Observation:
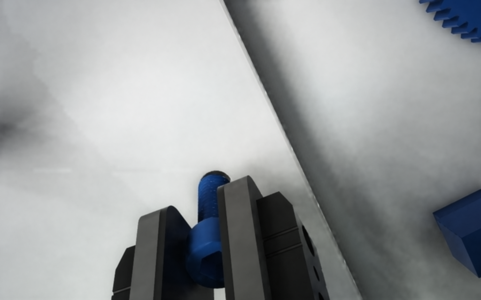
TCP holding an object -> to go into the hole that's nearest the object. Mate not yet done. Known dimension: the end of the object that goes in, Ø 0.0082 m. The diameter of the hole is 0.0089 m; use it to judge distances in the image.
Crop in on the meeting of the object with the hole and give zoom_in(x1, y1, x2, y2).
zoom_in(110, 100, 300, 290)
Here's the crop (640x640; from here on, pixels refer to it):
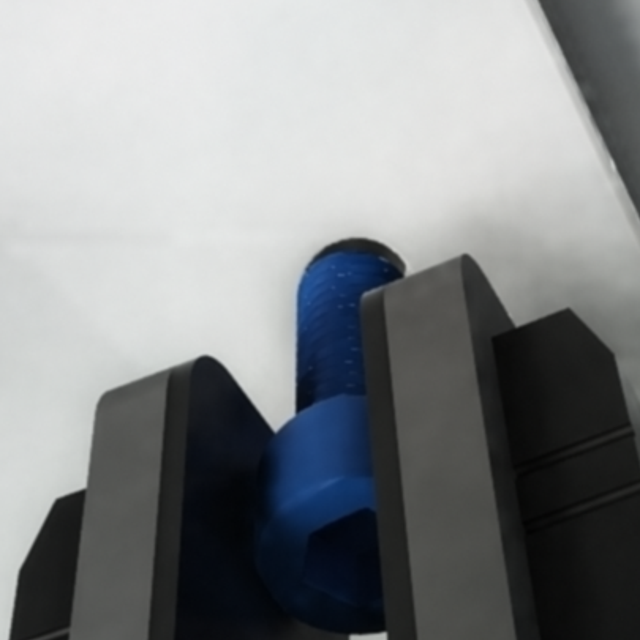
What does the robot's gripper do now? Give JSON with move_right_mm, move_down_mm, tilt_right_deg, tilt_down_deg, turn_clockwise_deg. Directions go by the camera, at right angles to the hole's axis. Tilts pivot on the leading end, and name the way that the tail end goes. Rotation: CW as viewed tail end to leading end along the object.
{"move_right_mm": 0.4, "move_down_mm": 3.1, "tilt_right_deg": 0, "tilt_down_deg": -21, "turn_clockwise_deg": 0}
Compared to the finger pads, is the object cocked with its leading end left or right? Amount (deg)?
3 degrees left
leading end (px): [353, 294]
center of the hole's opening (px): [357, 293]
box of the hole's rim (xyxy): [300, 238, 413, 348]
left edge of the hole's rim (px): [300, 294]
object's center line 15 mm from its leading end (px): [357, 422]
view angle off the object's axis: 34 degrees
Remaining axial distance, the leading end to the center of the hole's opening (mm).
Hard to tell when looking along the axis: about 5 to 21 mm. A look from the side would help.
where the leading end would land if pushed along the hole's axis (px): [351, 256]
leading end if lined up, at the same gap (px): [359, 335]
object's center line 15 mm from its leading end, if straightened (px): [355, 348]
